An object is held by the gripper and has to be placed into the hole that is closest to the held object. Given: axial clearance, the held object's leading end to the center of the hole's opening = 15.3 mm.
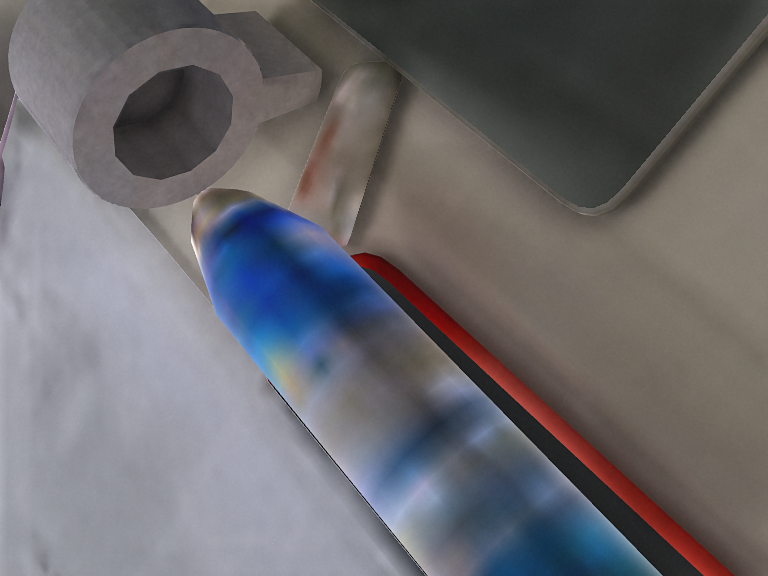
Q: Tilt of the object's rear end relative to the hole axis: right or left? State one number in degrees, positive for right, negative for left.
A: 1

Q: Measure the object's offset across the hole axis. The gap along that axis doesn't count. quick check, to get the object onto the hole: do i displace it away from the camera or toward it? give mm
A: toward the camera, 4.1 mm

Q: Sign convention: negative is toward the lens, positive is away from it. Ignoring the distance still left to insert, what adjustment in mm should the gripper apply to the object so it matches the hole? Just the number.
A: -4.1

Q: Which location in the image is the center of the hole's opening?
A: [176, 125]

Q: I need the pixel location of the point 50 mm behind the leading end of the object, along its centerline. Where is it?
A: [375, 389]

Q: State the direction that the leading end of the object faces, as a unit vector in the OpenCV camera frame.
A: [-0.64, -0.65, 0.41]

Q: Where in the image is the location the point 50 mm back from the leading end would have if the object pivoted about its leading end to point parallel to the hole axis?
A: [372, 391]

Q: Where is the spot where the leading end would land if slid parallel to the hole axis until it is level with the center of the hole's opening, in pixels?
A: [166, 153]
